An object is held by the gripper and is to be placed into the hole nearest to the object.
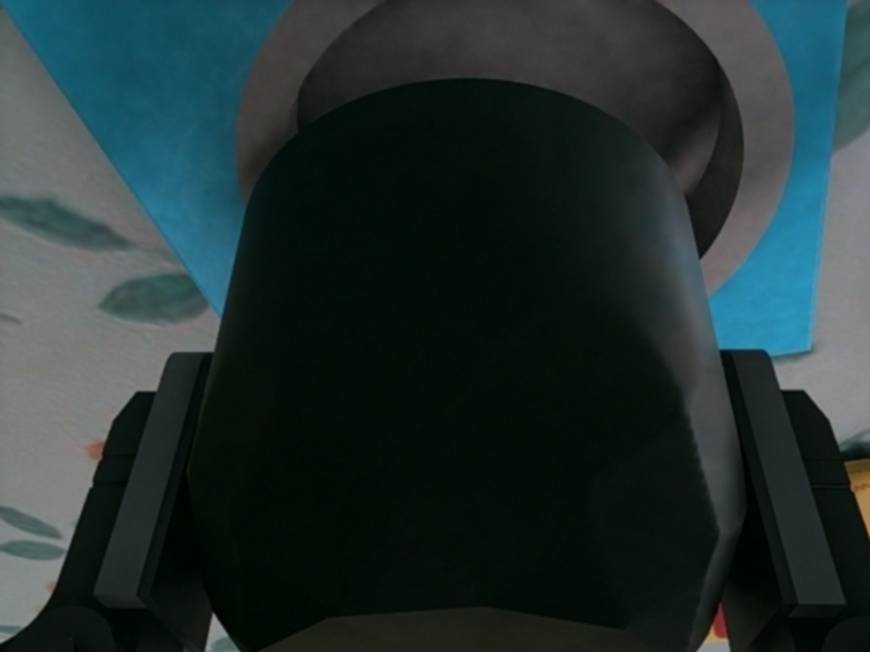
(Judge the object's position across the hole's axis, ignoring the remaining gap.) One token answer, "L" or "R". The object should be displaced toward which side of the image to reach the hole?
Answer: R
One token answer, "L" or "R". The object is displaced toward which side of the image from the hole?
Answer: L
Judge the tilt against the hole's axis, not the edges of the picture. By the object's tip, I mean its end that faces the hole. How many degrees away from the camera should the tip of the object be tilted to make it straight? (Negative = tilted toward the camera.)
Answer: 3°
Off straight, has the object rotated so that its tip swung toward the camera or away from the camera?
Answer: Toward the camera
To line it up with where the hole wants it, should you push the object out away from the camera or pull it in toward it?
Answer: Pull in
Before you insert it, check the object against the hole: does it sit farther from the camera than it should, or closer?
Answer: Farther
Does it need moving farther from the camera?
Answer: No.
